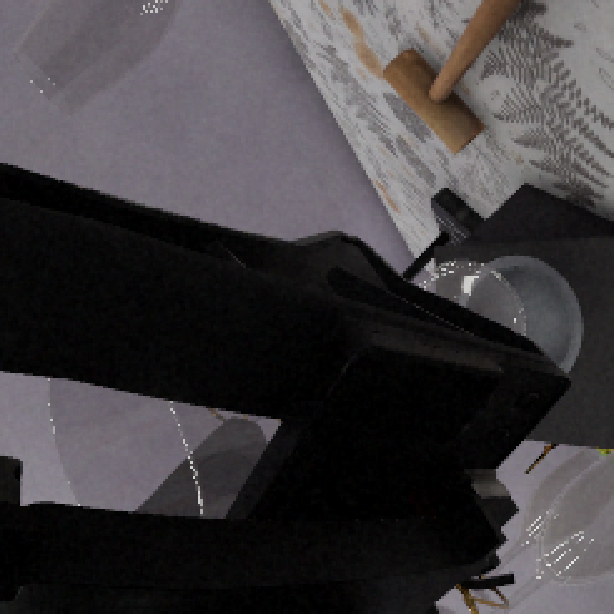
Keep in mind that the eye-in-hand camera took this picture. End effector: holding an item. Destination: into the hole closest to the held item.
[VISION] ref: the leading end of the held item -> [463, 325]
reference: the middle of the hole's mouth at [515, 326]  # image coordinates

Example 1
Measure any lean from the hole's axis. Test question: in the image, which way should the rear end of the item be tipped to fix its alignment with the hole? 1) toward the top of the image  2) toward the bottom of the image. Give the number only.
1
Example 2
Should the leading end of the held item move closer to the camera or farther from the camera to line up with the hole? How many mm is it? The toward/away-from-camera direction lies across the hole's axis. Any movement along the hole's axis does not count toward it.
8.0 mm closer
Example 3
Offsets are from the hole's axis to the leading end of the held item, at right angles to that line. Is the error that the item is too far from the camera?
Yes
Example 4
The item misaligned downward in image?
No
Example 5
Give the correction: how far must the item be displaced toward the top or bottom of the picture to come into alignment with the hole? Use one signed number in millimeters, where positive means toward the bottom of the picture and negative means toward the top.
+6.3 mm
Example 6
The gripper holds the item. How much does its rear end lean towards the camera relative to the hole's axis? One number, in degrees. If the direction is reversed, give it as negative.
9
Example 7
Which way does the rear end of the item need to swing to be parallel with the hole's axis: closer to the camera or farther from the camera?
farther
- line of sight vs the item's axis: 24 deg
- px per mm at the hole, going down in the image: 1.8
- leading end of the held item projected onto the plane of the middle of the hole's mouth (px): [501, 318]
